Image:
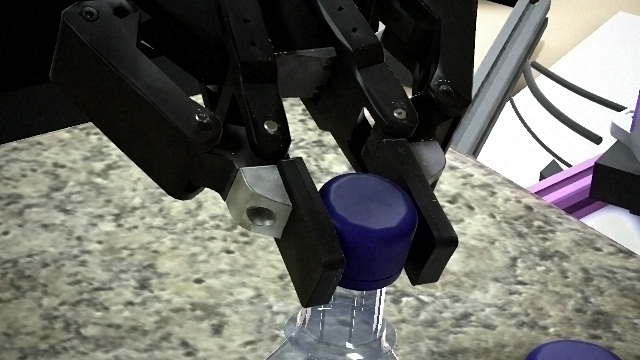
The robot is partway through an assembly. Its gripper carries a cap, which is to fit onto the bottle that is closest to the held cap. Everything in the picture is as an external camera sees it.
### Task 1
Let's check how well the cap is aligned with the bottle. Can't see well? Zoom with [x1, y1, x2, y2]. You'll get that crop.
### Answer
[280, 160, 480, 360]
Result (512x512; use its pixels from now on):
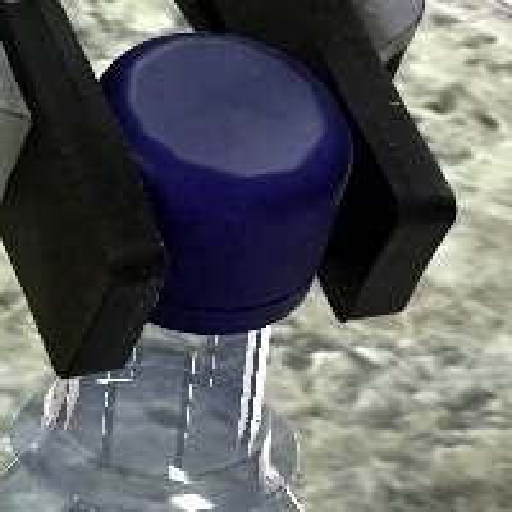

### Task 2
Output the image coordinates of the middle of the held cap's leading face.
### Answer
(187, 243)

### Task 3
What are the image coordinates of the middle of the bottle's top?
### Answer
(170, 296)

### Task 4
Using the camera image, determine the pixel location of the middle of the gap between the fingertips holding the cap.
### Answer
(261, 299)

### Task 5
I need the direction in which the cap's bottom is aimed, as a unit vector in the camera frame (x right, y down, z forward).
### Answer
[-0.21, 0.74, 0.64]

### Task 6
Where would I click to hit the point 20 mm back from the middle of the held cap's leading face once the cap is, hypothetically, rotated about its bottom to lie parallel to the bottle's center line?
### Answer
(204, 83)

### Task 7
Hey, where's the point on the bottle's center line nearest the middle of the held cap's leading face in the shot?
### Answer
(175, 248)

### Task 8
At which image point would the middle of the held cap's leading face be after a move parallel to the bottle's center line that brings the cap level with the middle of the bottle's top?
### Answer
(181, 291)

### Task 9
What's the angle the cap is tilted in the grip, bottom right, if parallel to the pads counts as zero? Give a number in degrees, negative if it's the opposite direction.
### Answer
-0.6

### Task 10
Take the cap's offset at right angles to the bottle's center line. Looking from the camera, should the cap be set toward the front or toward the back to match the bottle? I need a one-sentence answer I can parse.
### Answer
It should be set toward the front.

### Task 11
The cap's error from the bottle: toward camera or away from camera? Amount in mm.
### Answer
Away from camera, 1 mm.

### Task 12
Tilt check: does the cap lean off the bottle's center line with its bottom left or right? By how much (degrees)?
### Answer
left, 8.2°

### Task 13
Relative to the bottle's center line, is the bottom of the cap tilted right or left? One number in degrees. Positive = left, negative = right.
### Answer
8.2

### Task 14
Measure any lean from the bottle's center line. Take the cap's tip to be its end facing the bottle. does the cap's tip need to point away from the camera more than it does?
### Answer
no

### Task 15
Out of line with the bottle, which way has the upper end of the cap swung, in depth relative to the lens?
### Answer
Toward the lens
